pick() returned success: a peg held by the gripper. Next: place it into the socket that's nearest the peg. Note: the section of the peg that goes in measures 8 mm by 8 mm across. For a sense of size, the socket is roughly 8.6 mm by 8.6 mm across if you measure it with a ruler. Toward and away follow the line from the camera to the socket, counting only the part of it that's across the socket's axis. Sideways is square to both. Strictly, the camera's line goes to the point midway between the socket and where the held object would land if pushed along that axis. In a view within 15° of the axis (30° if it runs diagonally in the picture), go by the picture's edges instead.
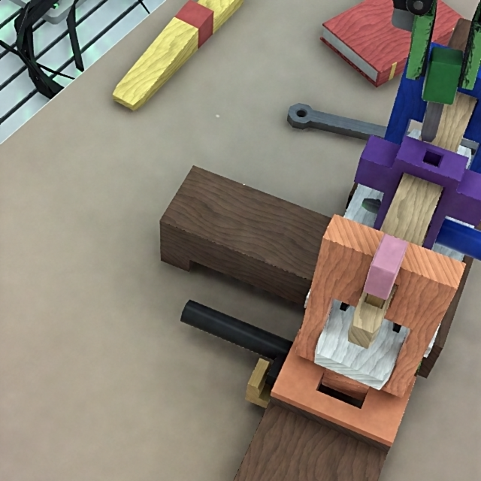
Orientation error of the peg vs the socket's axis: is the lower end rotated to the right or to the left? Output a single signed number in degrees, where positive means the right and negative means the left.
5
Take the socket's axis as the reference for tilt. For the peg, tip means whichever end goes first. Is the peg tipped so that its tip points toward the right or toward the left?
Its tip points toward the right.
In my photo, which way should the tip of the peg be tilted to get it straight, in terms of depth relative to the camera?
Away from the camera
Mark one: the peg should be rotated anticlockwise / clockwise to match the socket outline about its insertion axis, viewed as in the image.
clockwise
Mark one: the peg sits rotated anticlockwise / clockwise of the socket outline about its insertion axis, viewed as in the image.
anticlockwise
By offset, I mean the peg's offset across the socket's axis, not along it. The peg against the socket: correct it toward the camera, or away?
toward the camera
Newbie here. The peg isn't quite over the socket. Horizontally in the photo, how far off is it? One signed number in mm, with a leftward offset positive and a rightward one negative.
+6 mm
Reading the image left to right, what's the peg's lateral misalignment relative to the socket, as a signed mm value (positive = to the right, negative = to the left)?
-6 mm
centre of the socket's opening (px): [432, 157]
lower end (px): [426, 139]
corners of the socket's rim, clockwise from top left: [426, 148], [443, 154], [438, 166], [421, 160]
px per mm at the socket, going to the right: 1.9
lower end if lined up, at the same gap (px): [433, 153]
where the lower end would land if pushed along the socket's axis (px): [425, 143]
